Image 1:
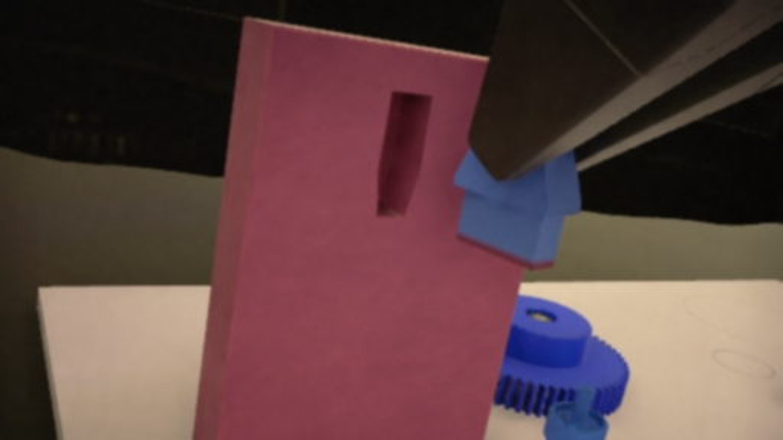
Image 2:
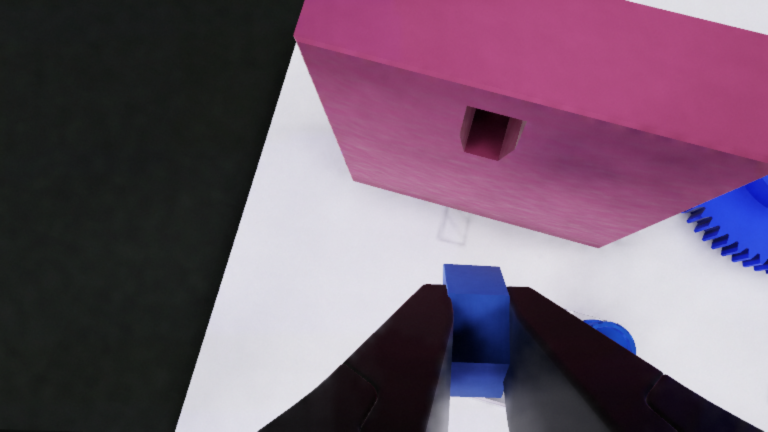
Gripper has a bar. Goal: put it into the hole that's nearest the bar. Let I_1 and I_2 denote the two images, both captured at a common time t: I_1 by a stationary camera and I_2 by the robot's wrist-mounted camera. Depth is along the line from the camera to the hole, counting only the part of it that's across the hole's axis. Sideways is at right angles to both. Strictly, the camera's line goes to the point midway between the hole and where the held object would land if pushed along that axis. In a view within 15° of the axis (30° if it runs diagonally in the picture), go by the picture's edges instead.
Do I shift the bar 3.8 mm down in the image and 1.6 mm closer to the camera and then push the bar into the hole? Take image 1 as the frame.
Not yet. Swing the bar's rear end 6 degrees down in the image and 14 degrees closer to the camera, pivoting on its leading end. Then make that move, and push it straight in.
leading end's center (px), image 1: [472, 170]
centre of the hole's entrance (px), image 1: [401, 156]
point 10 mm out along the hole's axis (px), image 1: [424, 168]
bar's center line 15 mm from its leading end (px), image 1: [536, 190]
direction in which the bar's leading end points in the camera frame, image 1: [-0.66, -0.28, 0.70]
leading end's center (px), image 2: [472, 263]
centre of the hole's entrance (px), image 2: [488, 137]
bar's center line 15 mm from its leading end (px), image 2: [472, 356]
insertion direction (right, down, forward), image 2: [0.28, -0.95, 0.14]
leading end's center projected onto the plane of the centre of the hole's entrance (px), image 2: [506, 136]
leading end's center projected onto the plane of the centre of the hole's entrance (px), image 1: [415, 143]
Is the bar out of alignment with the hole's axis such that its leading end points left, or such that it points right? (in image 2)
left
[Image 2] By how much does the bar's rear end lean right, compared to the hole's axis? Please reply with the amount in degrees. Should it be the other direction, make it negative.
15
